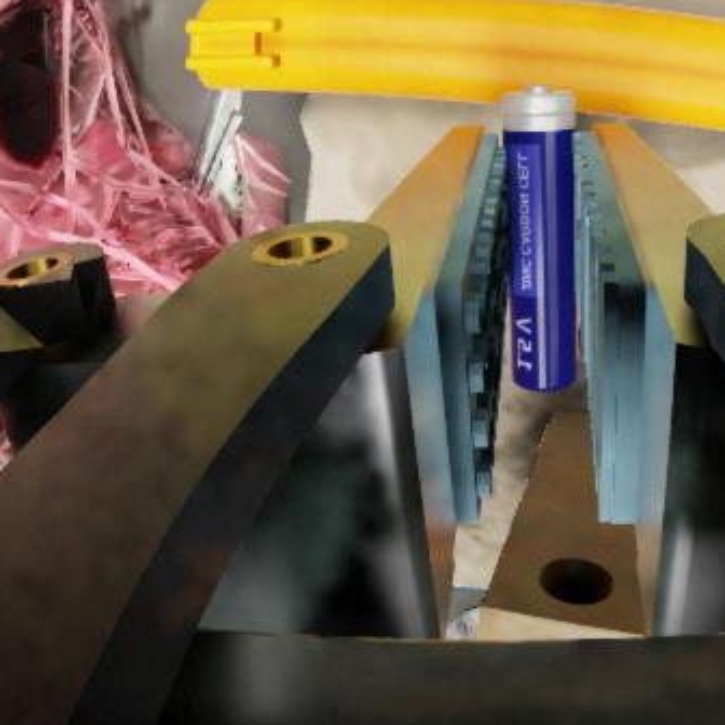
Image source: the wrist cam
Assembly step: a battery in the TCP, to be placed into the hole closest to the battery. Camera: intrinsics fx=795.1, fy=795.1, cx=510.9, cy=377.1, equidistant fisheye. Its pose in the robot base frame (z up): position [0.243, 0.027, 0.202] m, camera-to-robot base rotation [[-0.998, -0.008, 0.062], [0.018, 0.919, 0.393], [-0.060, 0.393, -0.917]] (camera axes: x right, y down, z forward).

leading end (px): [545, 379]
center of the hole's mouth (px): [576, 580]
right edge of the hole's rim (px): [614, 585]
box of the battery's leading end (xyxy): [512, 366, 578, 393]
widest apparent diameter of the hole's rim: 76 px
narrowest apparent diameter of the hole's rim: 46 px
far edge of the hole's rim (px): [578, 558]
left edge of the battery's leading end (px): [512, 379]
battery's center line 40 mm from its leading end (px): [538, 116]
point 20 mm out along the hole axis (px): [593, 478]
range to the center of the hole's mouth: 13.3 cm
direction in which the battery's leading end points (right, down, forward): [0.04, 0.92, 0.40]
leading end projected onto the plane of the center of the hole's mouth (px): [525, 549]
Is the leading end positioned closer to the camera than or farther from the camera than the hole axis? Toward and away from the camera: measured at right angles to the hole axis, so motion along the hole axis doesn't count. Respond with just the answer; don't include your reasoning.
farther
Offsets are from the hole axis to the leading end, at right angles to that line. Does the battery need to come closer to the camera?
Yes.
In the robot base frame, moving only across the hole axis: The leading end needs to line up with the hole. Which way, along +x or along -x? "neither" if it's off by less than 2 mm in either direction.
-x
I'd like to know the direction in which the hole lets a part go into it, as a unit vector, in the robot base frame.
[0.10, 0.99, 0.00]
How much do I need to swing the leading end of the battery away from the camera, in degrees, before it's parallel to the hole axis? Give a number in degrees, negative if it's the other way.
-1.1
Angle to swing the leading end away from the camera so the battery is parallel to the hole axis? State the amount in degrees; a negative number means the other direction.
-1.1
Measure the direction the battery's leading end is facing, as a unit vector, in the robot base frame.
[-0.02, 1.00, -0.01]
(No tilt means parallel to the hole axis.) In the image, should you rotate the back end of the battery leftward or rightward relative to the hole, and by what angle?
Rightward, 7.0°
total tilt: 7.1°
